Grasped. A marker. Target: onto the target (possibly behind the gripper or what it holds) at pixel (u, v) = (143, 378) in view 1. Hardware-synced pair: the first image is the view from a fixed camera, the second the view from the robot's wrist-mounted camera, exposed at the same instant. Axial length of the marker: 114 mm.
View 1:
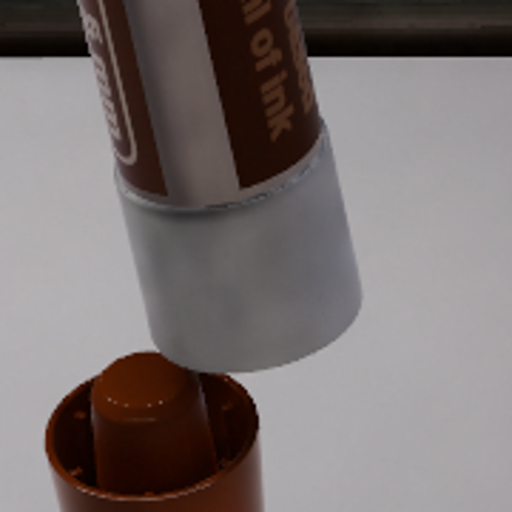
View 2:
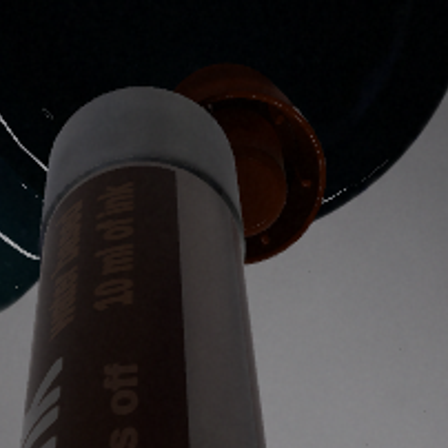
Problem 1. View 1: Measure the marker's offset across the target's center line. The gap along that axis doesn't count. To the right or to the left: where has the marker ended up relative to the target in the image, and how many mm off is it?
To the right, 10.0 mm

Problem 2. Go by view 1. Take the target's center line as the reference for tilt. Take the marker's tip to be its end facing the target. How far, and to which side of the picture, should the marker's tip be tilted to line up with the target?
4.3° to the left

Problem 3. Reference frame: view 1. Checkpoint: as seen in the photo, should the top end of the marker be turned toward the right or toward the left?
right

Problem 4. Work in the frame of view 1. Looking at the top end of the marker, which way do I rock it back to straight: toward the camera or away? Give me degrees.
Toward the camera, 8.2°

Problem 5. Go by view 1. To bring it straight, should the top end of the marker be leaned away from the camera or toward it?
Lean it 8.2 degrees toward the camera.

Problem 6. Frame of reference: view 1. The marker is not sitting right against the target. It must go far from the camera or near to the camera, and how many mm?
Near to the camera, by 2.1 mm.
